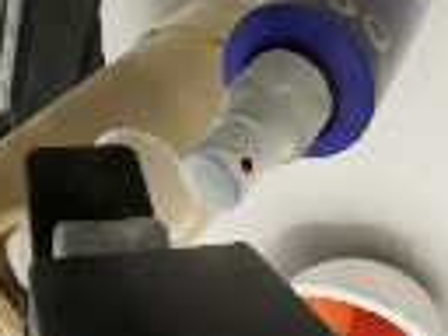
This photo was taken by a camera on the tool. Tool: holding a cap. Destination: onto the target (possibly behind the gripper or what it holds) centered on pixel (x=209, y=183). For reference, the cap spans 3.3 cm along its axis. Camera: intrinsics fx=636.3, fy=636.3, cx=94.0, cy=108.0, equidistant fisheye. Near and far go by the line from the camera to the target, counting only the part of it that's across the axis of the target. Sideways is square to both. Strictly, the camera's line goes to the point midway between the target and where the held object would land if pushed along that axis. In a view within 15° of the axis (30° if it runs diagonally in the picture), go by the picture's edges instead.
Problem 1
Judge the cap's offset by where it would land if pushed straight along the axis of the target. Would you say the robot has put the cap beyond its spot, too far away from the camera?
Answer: No
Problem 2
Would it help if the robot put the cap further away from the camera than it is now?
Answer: Yes
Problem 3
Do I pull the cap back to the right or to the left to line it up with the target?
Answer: right
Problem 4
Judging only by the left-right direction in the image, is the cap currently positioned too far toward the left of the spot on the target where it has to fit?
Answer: Yes
